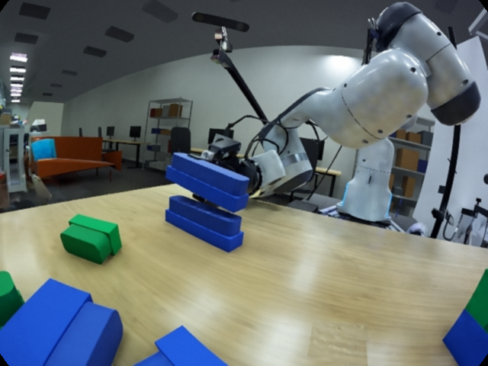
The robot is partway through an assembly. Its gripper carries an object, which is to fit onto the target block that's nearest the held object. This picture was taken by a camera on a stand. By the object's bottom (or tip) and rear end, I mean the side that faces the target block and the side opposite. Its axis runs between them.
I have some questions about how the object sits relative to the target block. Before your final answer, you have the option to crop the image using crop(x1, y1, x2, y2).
crop(150, 120, 280, 250)
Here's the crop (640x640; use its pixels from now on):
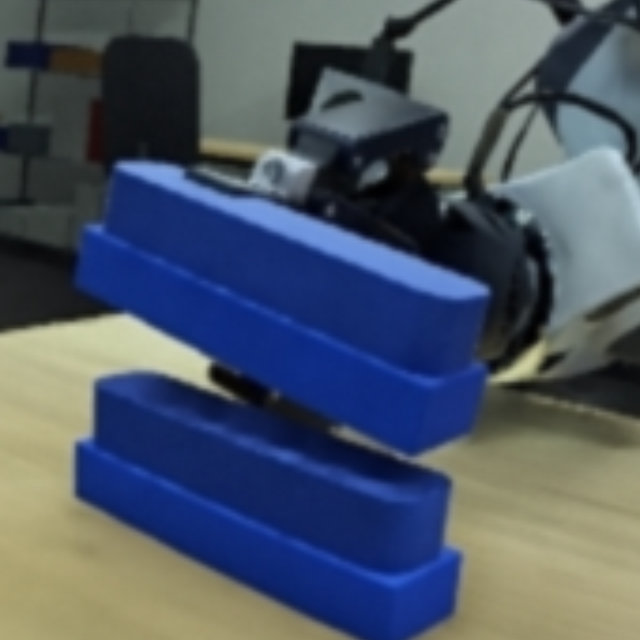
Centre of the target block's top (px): [254, 426]
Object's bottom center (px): [255, 354]
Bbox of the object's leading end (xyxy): [72, 277, 472, 459]
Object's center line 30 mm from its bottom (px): [277, 253]
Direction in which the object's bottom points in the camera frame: [-0.26, 0.93, 0.25]
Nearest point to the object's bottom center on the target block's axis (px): [259, 360]
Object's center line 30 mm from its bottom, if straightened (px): [265, 249]
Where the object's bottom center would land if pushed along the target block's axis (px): [250, 418]
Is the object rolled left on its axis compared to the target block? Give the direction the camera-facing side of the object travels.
No
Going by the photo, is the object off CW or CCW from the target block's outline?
It's off 4° CCW.
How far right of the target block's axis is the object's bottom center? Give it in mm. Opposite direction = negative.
-1.2
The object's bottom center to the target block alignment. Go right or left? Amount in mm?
Right, 1.2 mm
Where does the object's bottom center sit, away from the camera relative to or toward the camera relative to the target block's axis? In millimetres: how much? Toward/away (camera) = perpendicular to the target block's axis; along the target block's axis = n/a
Can't tell exactly from this view: somewhere between 4.0 mm away and 19.0 mm away. I'd look again from closer, or from another side.
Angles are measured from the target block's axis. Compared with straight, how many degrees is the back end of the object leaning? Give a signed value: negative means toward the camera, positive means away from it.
-6°
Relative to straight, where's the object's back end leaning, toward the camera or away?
It's leaning toward the camera.
